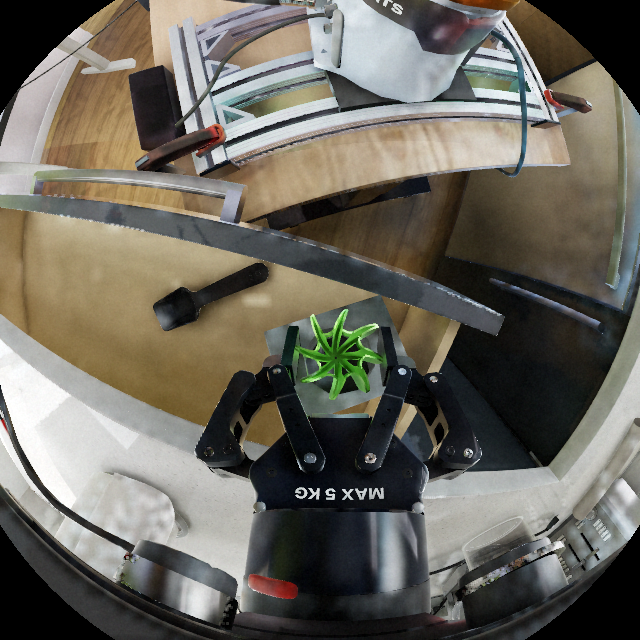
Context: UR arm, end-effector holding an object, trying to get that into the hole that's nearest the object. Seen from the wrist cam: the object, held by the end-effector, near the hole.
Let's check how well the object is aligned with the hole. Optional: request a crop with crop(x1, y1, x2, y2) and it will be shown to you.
crop(250, 290, 410, 450)
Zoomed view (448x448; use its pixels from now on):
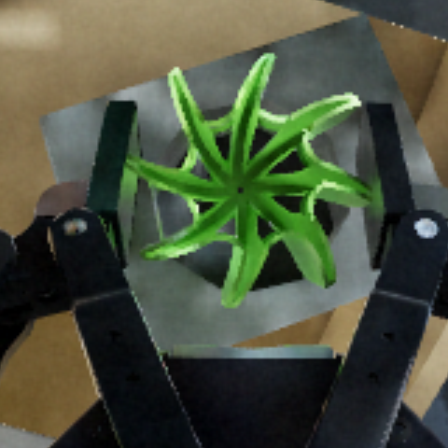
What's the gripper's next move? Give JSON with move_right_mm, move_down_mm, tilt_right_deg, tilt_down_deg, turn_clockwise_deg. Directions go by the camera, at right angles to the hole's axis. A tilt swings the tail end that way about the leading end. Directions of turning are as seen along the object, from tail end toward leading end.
{"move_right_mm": 2.6, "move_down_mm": 0.7, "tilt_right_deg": -1, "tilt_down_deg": -9, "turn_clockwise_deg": 0}
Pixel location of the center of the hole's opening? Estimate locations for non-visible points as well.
(249, 194)
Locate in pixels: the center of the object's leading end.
(240, 190)
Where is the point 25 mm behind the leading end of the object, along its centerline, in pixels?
(246, 185)
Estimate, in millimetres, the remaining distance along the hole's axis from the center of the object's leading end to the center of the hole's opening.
Hard to tell when looking along the axis: roughly 0 to 19 mm. A side view would help.
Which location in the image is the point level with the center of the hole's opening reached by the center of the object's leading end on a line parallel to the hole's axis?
(240, 192)
